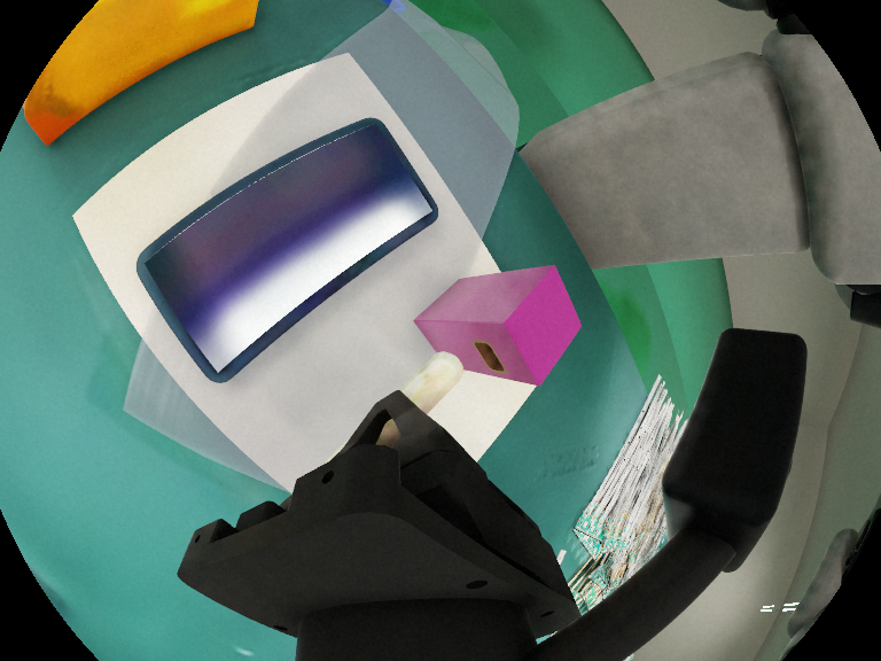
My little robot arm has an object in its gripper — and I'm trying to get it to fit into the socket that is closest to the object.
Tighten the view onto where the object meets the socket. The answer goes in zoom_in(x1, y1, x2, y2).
zoom_in(330, 290, 510, 470)
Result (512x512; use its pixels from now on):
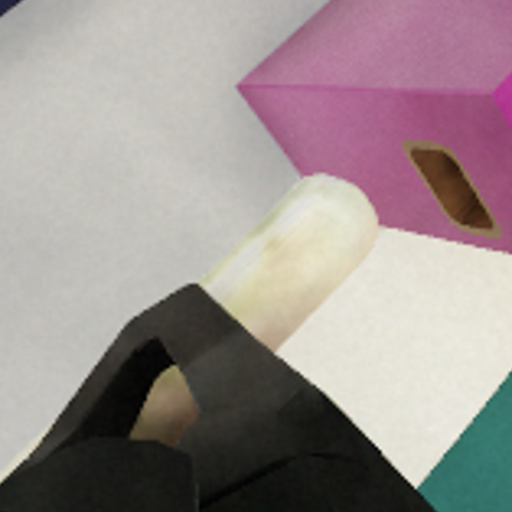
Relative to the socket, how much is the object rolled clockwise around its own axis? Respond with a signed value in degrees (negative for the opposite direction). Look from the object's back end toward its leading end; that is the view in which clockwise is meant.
7.0
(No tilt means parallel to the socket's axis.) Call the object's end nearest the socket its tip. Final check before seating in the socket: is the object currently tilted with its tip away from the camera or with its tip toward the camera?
It is tilted with its tip 4.0° toward the camera.
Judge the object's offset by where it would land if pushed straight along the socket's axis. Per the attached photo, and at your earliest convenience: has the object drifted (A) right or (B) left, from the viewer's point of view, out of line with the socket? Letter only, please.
B
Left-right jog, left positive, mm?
-11.5 mm
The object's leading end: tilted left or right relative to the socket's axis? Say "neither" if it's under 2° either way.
neither
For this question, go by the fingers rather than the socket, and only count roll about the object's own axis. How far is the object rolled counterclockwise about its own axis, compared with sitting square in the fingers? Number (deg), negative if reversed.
-7.2
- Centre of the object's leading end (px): [358, 195]
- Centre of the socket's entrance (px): [452, 189]
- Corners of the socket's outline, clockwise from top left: [404, 146], [449, 151], [499, 232], [454, 223]
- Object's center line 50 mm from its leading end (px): [149, 403]
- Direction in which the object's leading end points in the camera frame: [0.68, -0.65, 0.32]
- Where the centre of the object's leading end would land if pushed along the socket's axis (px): [404, 145]
